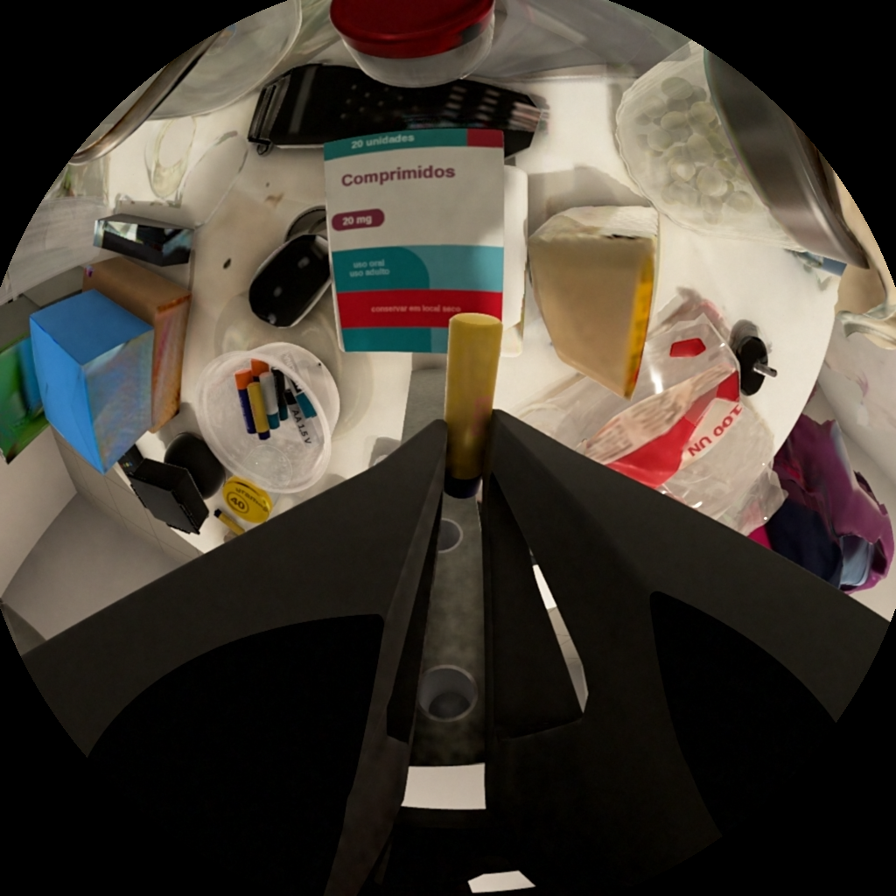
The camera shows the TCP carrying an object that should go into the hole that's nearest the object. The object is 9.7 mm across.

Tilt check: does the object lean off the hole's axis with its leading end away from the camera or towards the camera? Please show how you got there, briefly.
Leading end at x=460, y=490
30 mm back along its center line: x=471, y=378
If it were straight, that would be at x=456, y=375
The difference has a component of 2.5 px towards the camera
At about 1.94 px/mm, that's 2.5 / 1.94 = 1.3 mm
Its rear end leans asin(1.3 / 30) = 2° that way, so its leading end points away from the camera
=> Away

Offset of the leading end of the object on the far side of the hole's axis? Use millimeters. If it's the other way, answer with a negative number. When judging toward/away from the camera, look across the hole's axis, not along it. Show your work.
Leading end at x=460, y=490, hole at x=439, y=534
Gap along the axis ≈ 18.2 mm
Pushed straight in, it lands at x=461, y=537
Its miss has a component of 3.8 px towards the camera
Scale that way ≈ 2.64 px/mm
Offset = 3.8 / 2.64 = 1.4 mm
=> -1.4

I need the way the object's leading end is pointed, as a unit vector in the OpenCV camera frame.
[-0.05, 0.80, 0.60]

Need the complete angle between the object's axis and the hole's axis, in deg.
6
